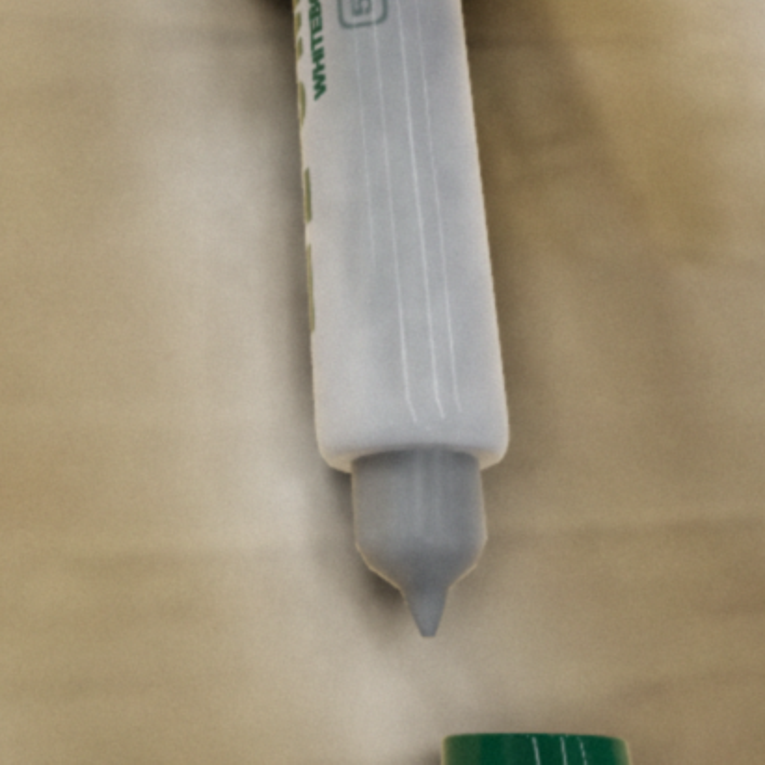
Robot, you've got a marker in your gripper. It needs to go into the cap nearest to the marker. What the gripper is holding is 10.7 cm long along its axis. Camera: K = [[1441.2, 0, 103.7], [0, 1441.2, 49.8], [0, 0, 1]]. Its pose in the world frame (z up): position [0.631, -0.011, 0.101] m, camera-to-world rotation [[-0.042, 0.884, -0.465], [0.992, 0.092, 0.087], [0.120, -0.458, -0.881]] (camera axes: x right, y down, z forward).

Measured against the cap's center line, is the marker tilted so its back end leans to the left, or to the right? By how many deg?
0 degrees
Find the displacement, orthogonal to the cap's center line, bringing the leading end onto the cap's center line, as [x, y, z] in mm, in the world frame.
[-0.1, 7.6, 2.3]
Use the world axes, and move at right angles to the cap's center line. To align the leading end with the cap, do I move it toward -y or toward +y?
+y
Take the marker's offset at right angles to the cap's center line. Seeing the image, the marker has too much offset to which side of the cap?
The left
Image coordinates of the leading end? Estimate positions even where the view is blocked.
[428, 637]
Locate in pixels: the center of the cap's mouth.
[532, 737]
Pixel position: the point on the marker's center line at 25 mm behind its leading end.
[405, 356]
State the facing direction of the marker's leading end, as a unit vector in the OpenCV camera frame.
[-0.01, 0.89, -0.46]
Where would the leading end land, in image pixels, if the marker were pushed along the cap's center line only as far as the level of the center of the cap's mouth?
[435, 736]
